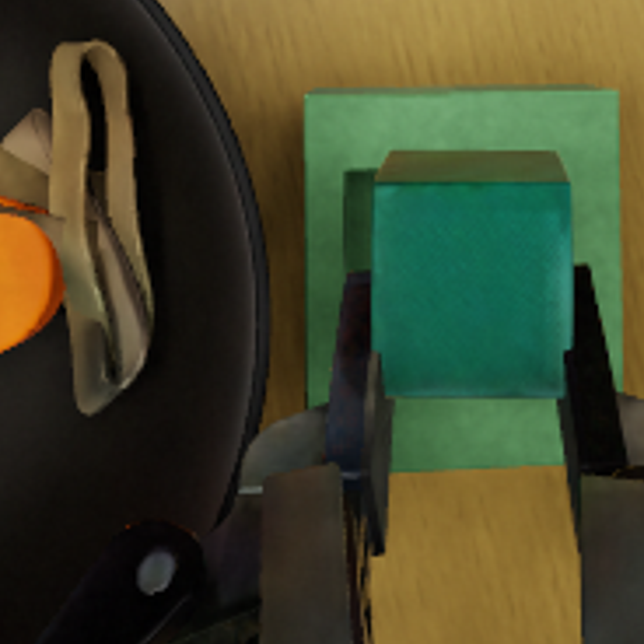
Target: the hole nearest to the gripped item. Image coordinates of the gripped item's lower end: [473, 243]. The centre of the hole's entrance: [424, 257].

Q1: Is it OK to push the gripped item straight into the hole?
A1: No. Tilt the gripped item's rear end 7 deg right and 6 deg up in the image, pivoting on its leading end. Shift the gripped item 7.5 mm left and 7.9 mm down in the image. Then push it straight in.
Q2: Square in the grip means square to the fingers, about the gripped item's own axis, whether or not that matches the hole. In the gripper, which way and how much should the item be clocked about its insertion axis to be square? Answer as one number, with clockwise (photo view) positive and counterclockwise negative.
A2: -3°
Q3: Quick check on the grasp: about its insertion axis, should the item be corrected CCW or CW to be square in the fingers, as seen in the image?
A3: CCW
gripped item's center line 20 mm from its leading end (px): [469, 283]
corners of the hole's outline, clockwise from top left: [341, 169], [504, 165], [506, 345], [342, 351]
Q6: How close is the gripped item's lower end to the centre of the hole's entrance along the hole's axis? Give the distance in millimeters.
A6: Can't tell exactly when looking along the axis: probably 22 to 42 mm. A look from the side would help.
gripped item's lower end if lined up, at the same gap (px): [431, 288]
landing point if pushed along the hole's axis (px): [461, 218]
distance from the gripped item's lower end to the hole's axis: 10.9 mm
